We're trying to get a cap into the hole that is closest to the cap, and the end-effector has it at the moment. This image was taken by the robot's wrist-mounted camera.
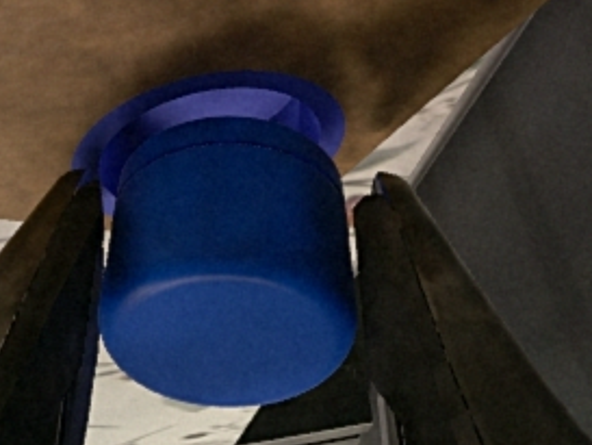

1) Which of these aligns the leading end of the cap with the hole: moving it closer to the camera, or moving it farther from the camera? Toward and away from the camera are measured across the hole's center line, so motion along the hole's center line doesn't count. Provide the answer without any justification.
farther
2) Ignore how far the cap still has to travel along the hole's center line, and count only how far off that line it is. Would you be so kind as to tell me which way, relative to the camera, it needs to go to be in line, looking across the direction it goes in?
Away from the camera
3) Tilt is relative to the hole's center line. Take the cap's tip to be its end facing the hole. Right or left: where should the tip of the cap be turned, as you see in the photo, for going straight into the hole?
left
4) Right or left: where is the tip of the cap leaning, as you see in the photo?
right
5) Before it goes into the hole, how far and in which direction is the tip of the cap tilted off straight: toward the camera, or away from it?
11° away from the camera
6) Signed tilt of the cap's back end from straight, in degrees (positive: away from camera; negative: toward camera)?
-11°
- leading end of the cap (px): (230, 194)
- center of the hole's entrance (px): (212, 155)
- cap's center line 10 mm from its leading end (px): (229, 273)
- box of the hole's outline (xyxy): [99, 88, 320, 212]
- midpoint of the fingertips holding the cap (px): (230, 214)
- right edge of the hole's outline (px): (320, 132)
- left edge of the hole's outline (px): (100, 179)
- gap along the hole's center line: 6.4 mm
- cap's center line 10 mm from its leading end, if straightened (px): (244, 279)
